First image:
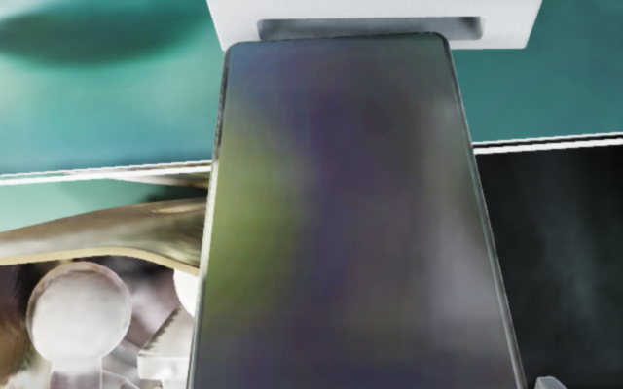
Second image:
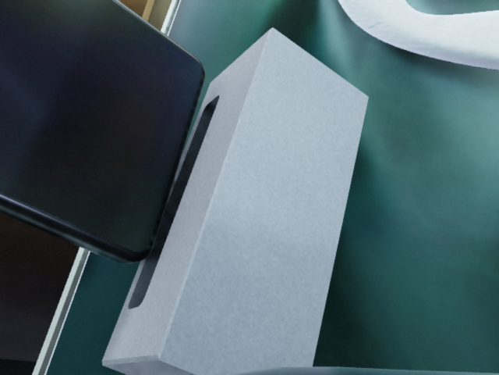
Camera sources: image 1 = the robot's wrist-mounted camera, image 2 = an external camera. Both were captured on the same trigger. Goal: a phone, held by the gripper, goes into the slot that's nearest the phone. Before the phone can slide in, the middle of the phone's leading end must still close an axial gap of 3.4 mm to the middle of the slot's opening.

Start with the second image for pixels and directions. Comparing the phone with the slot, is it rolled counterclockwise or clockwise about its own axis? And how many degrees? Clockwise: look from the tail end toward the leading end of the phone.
1.0° clockwise
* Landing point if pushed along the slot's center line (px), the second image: (183, 166)
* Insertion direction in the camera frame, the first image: [0.05, -0.89, 0.45]
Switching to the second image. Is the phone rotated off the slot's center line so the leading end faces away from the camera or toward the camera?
Away
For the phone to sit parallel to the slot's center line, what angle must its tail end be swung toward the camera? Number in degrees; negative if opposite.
-10.5
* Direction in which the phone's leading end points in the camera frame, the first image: [-0.01, -0.80, 0.59]
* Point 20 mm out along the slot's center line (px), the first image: (368, 80)
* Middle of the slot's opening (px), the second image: (177, 193)
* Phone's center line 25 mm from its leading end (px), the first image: (338, 100)
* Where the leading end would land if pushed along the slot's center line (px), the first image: (335, 37)
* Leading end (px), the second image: (174, 161)
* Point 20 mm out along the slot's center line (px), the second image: (117, 160)
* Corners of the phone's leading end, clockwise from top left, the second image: (193, 79), (210, 70), (151, 261), (134, 264)
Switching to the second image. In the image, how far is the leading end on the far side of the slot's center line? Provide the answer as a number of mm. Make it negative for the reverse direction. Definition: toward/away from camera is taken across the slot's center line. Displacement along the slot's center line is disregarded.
8.0
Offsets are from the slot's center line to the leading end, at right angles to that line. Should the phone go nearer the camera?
Yes
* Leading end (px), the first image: (335, 45)
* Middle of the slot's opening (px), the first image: (369, 29)
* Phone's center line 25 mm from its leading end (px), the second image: (104, 120)
